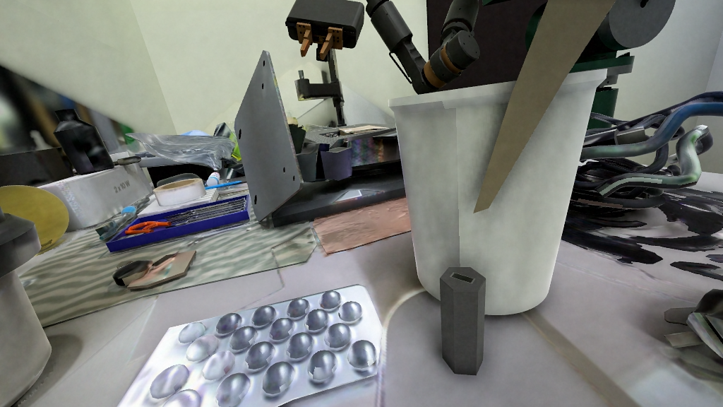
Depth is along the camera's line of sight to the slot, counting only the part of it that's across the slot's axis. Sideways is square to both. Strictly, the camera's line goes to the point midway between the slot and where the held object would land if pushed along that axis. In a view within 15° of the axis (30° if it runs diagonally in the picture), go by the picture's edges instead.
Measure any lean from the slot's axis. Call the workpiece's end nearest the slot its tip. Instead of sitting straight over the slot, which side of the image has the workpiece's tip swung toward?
Left
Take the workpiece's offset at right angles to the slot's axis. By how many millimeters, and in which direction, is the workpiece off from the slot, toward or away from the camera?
6.6 mm away from the camera
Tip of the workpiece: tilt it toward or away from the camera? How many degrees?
Toward, 9°
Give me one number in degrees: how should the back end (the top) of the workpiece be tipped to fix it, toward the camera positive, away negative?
-9°
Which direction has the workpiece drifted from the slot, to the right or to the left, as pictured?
It has drifted to the right.
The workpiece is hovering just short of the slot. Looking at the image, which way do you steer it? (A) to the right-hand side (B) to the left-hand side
B
